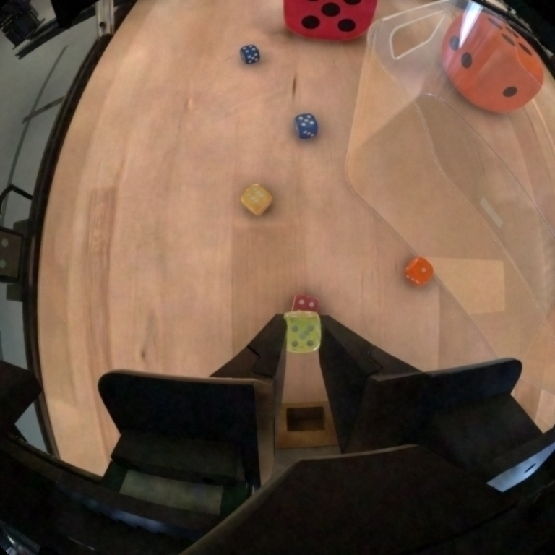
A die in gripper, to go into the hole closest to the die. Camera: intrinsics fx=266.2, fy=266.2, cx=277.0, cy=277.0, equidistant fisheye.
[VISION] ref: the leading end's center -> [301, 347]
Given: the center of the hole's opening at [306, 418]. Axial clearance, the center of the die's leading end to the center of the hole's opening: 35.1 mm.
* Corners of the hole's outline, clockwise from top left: [286, 408], [323, 406], [328, 429], [286, 431]
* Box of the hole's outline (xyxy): [286, 406, 328, 431]
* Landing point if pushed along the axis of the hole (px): [301, 415]
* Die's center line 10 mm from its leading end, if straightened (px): [300, 324]

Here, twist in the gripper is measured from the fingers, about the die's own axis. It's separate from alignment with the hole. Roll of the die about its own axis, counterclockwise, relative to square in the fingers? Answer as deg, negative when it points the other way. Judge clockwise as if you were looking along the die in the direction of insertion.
-0.7

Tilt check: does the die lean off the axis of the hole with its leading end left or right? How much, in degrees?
0.7 deg left

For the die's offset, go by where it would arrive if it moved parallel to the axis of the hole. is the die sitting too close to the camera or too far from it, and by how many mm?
too far from the camera, 3 mm

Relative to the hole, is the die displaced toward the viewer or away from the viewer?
Away from the viewer

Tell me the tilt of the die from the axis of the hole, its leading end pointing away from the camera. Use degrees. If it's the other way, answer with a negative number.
-3.4

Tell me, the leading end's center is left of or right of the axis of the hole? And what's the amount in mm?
2 mm left

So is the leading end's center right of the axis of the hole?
No
